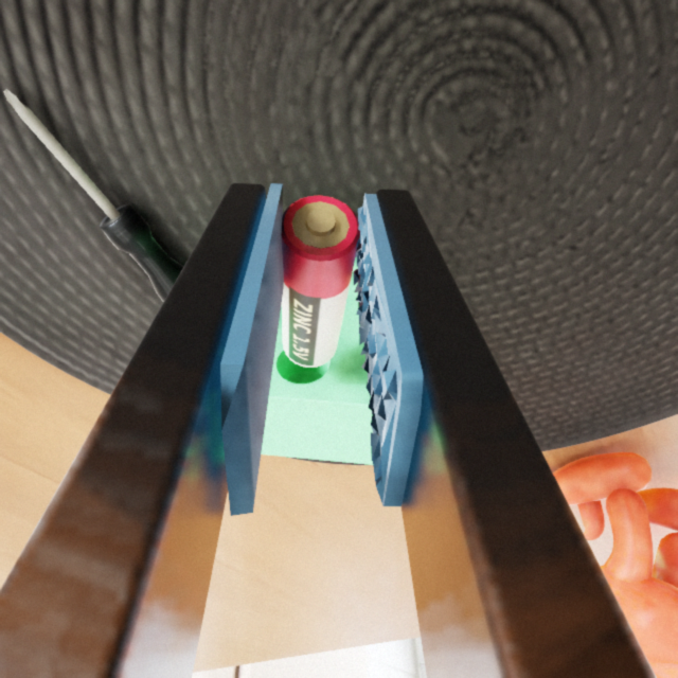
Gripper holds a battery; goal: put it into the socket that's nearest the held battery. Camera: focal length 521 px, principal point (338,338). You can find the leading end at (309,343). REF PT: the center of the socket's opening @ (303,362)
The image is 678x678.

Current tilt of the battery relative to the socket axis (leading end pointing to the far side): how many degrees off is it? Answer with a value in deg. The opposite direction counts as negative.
18.2

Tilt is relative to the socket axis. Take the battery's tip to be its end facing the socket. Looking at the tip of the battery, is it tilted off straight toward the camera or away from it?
Away

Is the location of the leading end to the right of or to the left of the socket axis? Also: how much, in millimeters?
right, 2.3 mm

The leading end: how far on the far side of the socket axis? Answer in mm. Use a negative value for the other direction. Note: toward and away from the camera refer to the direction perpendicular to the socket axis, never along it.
-2.7

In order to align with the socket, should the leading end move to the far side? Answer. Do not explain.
yes
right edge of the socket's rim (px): (329,359)
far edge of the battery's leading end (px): (308,319)
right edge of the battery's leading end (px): (336,342)
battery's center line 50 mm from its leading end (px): (320,222)
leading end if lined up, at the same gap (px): (300,337)
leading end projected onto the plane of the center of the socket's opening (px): (312,369)
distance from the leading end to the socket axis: 3.5 mm
